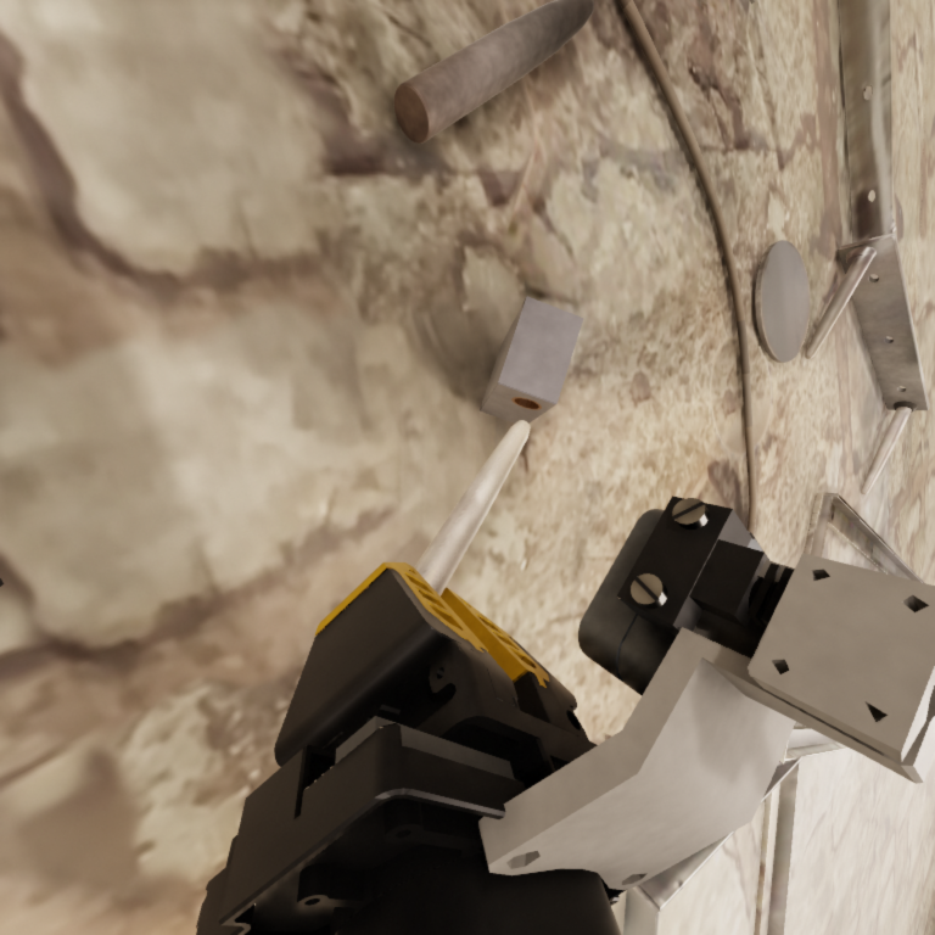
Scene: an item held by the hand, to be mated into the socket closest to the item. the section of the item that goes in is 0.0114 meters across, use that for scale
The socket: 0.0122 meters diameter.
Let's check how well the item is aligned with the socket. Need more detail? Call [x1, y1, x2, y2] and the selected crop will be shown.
[420, 360, 580, 520]
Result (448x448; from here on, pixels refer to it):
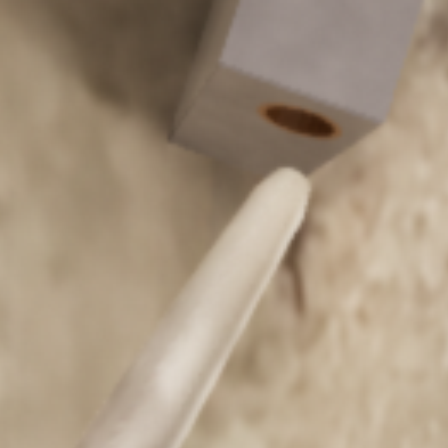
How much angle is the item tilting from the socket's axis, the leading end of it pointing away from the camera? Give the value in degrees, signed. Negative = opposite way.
9
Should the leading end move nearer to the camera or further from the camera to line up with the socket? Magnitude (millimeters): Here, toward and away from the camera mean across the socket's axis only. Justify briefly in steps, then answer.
Leading end at [295, 176], socket at [299, 121]
Gap along the axis ≈ 10.1 mm
Pushed straight in, it lands at [313, 120]
Its miss has a component of 5.3 px nearer to the camera
Scale that way ≈ 1.82 px/mm
Offset = 5.3 / 1.82 = 2.9 mm
Answer: Further, 2.9 mm
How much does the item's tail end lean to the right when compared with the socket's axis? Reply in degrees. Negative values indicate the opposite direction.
-13
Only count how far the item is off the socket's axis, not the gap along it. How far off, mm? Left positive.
-2.1 mm
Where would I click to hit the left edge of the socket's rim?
[264, 111]
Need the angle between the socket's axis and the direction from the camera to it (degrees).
73°
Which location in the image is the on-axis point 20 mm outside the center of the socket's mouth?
[264, 231]
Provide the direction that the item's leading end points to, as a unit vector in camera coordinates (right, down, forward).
[0.53, -0.82, 0.23]
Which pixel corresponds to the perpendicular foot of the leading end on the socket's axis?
[281, 176]
